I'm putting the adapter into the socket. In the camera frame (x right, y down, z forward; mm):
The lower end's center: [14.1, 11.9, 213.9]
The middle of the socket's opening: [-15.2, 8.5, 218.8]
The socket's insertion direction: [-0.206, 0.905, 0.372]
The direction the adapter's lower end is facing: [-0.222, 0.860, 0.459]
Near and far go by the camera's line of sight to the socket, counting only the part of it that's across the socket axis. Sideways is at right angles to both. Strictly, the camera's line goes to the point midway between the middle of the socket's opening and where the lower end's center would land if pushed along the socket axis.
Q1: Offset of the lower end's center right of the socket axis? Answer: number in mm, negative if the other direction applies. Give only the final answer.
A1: 29.3

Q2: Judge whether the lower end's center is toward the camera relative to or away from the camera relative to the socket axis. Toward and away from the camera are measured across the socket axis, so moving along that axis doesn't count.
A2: Toward

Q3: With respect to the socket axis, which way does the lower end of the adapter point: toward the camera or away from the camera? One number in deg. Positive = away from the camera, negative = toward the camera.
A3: 5

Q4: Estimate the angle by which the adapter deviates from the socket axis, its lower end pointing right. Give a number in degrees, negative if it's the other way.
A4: -1
